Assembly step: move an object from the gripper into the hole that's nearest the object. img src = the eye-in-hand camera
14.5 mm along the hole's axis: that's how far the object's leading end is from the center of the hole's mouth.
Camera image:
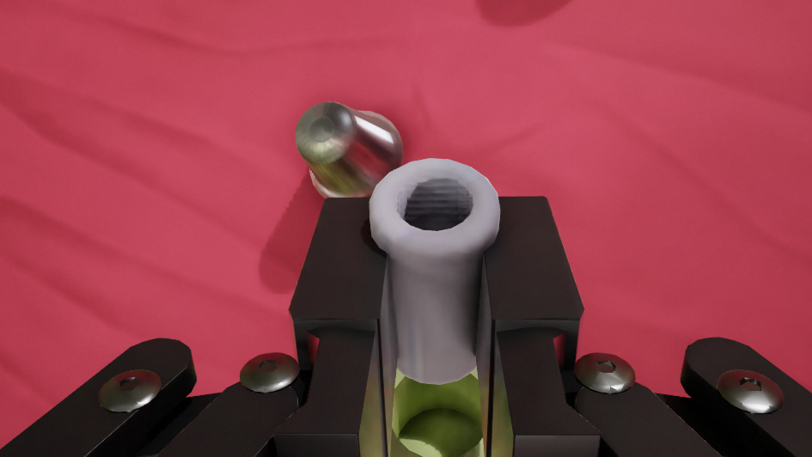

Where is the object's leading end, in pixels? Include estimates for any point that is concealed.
[435, 340]
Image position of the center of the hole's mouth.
[439, 409]
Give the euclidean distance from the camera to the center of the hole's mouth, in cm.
10.2 cm
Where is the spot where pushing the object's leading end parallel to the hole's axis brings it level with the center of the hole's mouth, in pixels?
[437, 396]
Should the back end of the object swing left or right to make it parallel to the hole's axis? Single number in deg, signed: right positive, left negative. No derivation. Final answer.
-0.8
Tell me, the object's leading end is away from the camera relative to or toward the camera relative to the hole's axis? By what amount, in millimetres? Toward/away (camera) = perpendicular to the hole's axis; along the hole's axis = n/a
away, 1.8 mm
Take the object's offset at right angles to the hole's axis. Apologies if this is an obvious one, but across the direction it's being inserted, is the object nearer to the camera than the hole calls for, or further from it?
further
